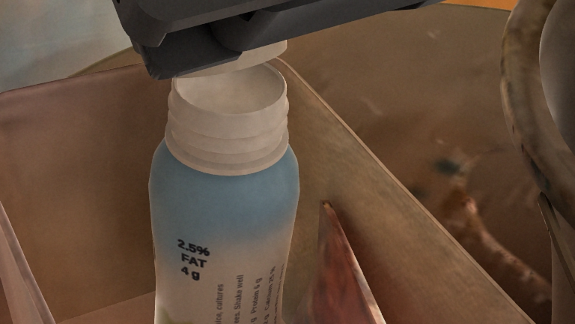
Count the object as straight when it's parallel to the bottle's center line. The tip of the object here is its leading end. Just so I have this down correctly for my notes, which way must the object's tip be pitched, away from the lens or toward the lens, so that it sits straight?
Away
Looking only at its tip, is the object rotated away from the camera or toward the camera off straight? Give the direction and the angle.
Toward the camera, 18°
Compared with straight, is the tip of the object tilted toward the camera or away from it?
The tip is tilted 18° toward the camera.
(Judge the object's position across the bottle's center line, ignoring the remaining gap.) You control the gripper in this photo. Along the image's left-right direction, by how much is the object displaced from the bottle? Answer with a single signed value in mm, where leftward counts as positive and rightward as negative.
+3.6 mm
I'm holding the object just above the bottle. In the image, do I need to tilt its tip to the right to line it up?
No
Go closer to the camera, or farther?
Farther.
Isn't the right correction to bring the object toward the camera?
No
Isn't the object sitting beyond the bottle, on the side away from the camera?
No
